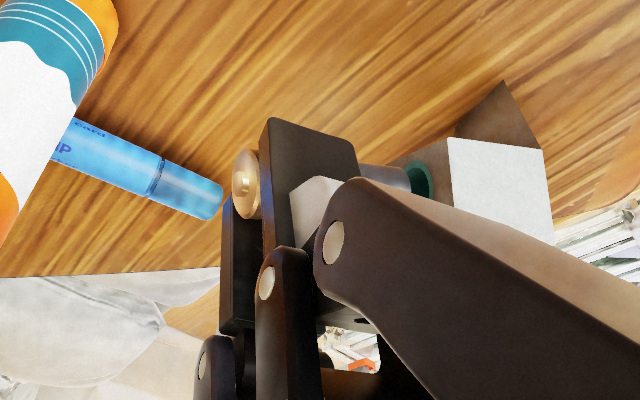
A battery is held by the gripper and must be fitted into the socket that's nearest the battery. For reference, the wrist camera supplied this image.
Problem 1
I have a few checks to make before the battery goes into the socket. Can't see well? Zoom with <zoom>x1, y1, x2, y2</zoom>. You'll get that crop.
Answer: <zoom>200, 40, 520, 360</zoom>
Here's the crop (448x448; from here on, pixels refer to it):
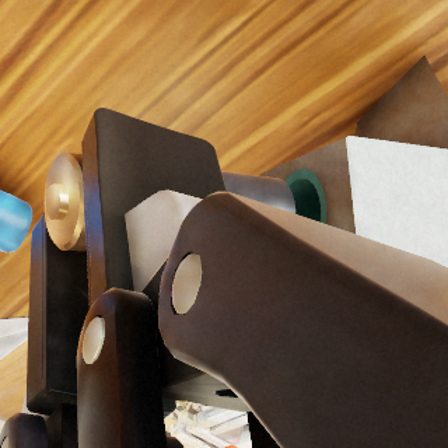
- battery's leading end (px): (275, 217)
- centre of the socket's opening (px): (299, 218)
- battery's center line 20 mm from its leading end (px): (198, 212)
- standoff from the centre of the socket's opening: 6.4 mm
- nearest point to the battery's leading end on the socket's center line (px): (274, 217)
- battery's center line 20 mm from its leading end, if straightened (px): (189, 212)
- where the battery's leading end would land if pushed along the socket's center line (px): (300, 218)
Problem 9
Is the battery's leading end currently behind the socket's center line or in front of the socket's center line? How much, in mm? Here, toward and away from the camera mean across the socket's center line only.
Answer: 0.3 mm in front
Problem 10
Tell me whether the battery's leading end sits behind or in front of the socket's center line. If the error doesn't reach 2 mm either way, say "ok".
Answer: ok
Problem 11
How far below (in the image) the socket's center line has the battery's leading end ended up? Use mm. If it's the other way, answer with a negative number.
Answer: 0.0
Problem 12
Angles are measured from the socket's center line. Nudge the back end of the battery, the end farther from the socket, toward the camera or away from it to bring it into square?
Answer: Away from it
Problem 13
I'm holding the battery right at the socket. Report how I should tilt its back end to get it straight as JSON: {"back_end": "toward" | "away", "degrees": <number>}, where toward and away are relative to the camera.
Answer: {"back_end": "away", "degrees": 8}
